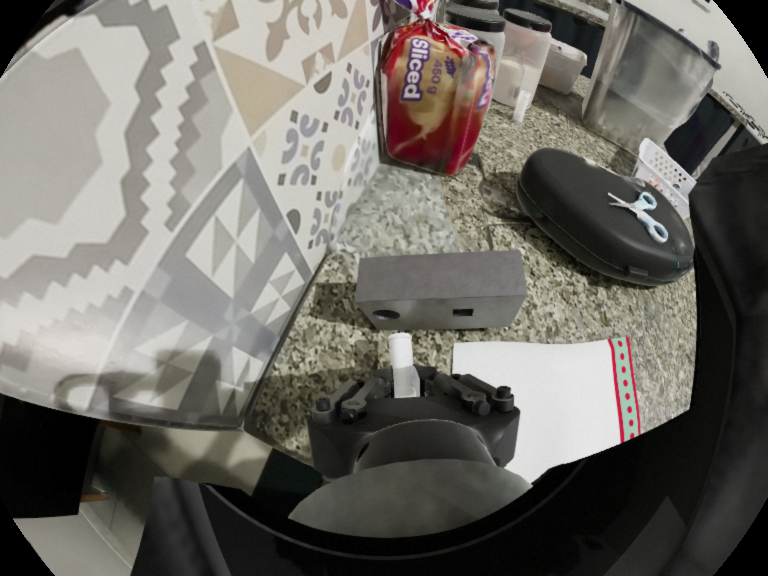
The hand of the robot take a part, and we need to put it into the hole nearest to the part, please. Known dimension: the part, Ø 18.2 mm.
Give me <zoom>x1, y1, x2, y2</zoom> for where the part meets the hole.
<zoom>320, 280, 470, 430</zoom>
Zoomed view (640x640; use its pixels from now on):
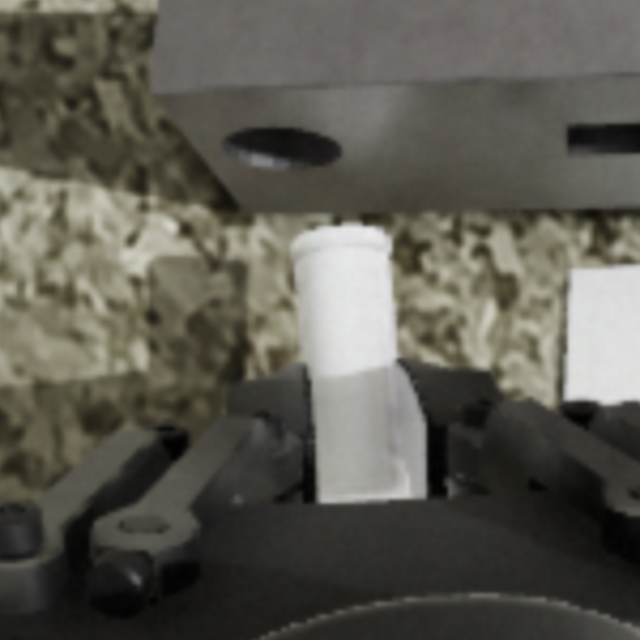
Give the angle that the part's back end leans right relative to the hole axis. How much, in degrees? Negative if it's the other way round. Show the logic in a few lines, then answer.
Leading end at x=340, y=239
30 mm back along its center line: x=352, y=397
If it were straight, that would be at x=333, y=398
The difference has a component of 19.1 px right
At about 5.58 px/mm, that's 19.1 / 5.58 = 3.4 mm
Its back end leans asin(3.4 / 30) = 7° that way, so its leading end points left
Final answer: +7
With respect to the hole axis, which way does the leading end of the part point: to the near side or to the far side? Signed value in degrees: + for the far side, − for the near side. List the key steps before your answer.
If it were straight, the part would be seen about 74° from end-on
It's seen about 73° from end-on
Its back end leans 74 - 73 = 1° to the near side, so its leading end points to the far side
Final answer: +1
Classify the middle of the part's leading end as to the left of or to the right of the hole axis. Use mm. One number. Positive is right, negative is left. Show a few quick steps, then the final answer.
Leading end at x=340, y=239, hole at x=281, y=149
Gap along the axis ≈ 16.4 mm
Pushed straight in, it lands at x=343, y=156
Its miss has a component of 62.2 px right
Scale that way ≈ 5.28 px/mm
Offset = 62.2 / 5.28 = 11.8 mm
Final answer: +11.8
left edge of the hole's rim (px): x=220, y=146
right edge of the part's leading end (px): x=389, y=236
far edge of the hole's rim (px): x=282, y=169
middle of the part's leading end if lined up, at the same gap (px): x=276, y=232
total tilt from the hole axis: 7°
